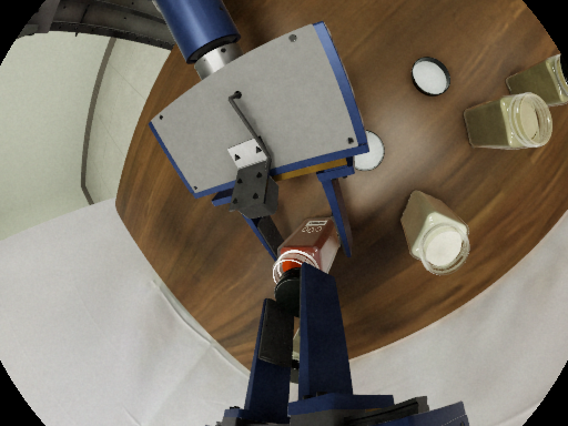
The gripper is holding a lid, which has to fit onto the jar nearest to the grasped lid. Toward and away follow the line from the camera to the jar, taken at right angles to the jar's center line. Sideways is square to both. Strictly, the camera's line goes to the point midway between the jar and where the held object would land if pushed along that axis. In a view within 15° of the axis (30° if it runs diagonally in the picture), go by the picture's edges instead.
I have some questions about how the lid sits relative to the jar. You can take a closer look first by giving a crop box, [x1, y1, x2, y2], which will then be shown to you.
[260, 200, 380, 320]
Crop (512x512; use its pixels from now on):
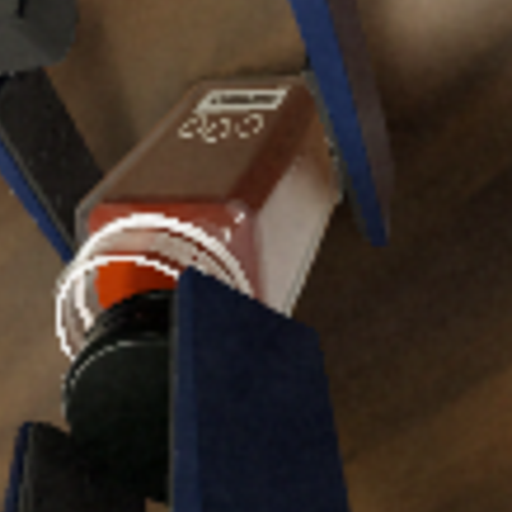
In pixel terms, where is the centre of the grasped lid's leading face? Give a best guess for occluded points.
(189, 384)
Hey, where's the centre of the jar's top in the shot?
(138, 335)
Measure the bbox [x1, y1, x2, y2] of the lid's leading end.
[82, 287, 303, 469]
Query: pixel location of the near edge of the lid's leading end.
(241, 305)
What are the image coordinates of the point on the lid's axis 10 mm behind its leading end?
(173, 418)
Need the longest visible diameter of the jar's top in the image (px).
189
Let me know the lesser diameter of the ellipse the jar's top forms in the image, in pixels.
146
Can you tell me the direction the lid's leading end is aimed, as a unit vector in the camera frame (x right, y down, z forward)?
[0.35, -0.31, 0.88]
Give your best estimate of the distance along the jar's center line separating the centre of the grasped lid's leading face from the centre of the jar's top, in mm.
8.0
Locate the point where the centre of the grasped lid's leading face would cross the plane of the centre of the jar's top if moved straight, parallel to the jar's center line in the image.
(203, 359)
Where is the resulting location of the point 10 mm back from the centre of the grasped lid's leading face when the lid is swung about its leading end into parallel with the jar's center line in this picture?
(171, 417)
